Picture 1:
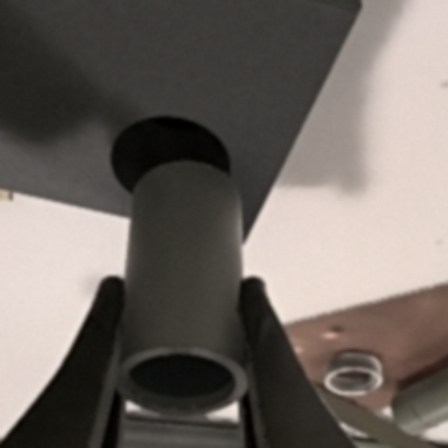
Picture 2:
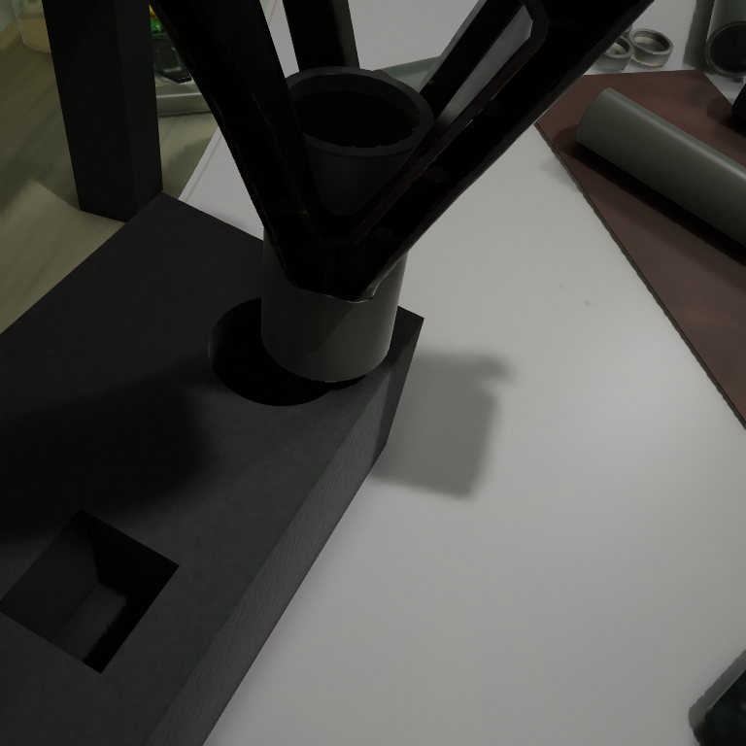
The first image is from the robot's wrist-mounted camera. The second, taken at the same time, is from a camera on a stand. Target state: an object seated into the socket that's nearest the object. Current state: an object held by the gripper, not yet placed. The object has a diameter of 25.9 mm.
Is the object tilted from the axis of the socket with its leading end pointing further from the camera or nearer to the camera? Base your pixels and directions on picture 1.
further
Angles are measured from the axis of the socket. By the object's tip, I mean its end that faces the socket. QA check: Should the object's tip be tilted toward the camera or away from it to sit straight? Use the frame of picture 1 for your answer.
The tip should be tilted 3° toward the camera.
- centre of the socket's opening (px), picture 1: [170, 165]
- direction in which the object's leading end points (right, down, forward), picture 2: [-0.12, 0.66, 0.74]
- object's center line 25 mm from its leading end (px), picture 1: [183, 283]
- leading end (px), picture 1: [186, 203]
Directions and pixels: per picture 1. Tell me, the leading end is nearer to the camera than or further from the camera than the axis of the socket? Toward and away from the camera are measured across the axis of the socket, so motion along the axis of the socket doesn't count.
further
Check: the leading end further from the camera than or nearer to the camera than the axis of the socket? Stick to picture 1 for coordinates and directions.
further
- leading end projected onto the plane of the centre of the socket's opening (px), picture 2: [324, 345]
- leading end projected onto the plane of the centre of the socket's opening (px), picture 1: [187, 192]
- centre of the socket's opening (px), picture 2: [279, 348]
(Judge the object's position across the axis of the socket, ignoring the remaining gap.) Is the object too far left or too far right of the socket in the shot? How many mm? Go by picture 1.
Right, 4.9 mm
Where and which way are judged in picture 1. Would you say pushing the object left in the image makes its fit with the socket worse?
No
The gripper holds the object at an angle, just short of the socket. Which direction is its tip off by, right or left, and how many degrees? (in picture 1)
Left, 3 degrees
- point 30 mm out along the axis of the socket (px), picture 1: [155, 266]
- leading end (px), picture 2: [326, 334]
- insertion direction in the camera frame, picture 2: [-0.15, 0.60, 0.79]
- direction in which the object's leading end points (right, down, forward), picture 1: [0.03, -0.80, 0.60]
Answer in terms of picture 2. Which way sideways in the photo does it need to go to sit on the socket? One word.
left
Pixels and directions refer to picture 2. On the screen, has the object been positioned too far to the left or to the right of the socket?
It has been positioned too far to the right.
